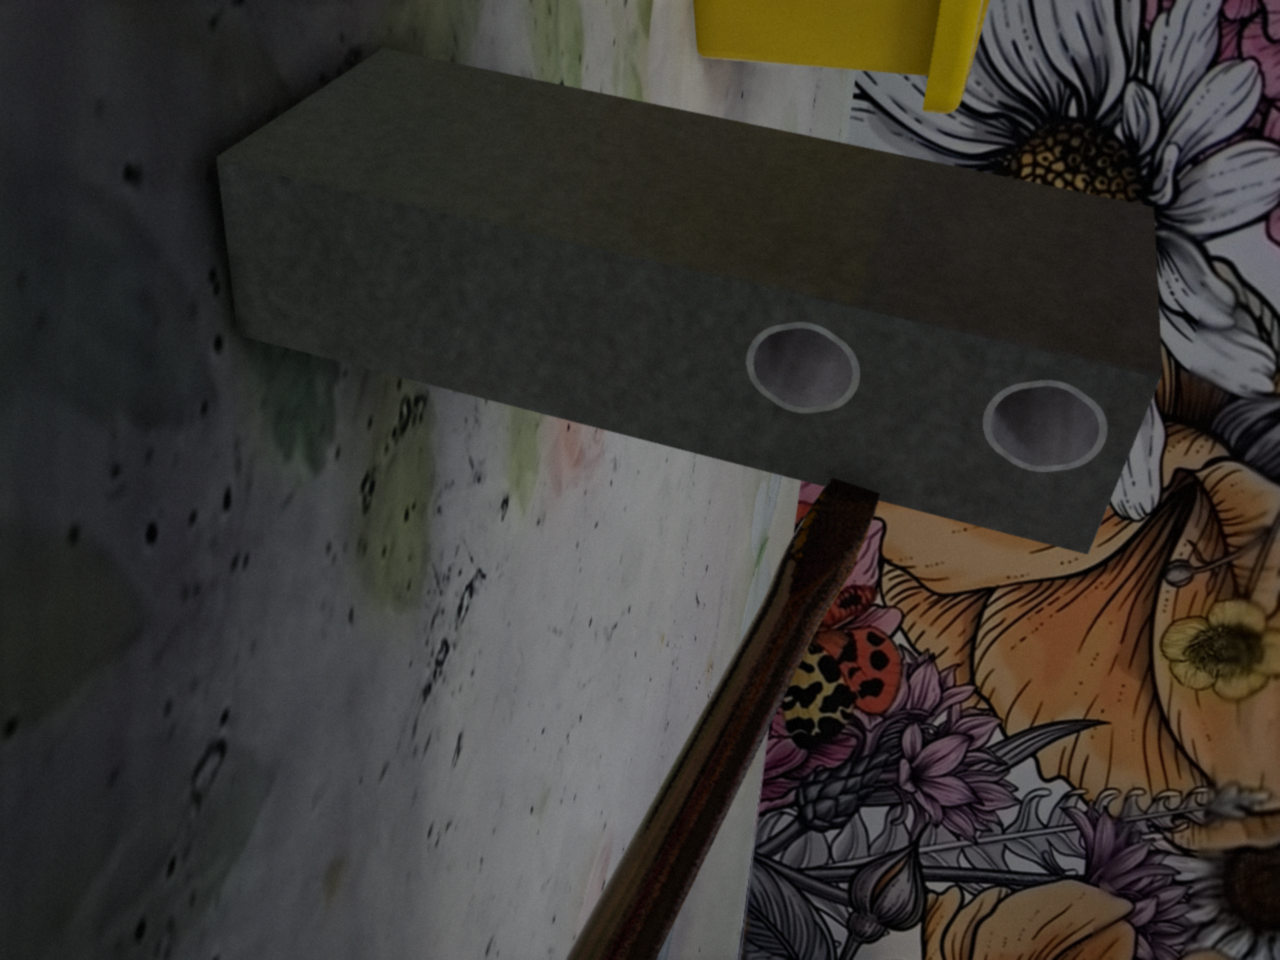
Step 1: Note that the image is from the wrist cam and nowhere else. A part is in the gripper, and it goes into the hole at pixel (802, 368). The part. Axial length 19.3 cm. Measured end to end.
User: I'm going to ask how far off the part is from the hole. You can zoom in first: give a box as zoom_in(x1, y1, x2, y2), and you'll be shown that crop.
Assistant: zoom_in(680, 250, 1140, 710)
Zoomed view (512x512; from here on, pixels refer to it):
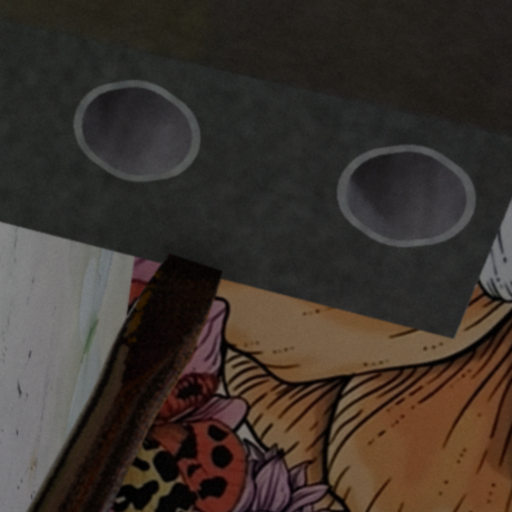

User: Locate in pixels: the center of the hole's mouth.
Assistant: [136, 132]

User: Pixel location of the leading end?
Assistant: [195, 265]

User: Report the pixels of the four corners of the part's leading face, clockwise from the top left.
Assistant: [167, 251], [225, 270], [222, 280], [165, 261]

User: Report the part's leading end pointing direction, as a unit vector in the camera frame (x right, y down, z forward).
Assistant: [0.41, -0.54, 0.73]

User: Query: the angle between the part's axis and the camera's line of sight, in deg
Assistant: 38 degrees

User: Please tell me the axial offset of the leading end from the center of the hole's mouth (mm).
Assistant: 16.4 mm

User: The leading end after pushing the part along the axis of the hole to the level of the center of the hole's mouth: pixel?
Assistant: [222, 170]

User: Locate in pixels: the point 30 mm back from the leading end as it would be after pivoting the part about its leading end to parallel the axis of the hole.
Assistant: [127, 502]

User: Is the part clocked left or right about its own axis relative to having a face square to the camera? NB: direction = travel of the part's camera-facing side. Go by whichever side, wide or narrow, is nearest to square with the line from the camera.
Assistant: left

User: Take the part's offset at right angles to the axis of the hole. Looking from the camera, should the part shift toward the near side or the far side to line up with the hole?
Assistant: Near side

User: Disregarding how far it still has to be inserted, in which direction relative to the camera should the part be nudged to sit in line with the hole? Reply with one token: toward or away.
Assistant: toward

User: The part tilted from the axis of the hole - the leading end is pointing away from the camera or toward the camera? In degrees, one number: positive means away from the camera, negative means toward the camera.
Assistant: -1

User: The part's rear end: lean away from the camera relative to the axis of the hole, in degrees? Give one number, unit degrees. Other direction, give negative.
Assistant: 1

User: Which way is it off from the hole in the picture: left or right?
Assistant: Right

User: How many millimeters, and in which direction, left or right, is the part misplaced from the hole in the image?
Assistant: 9.1 mm, right

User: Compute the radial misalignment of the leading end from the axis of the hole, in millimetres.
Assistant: 9.2 mm
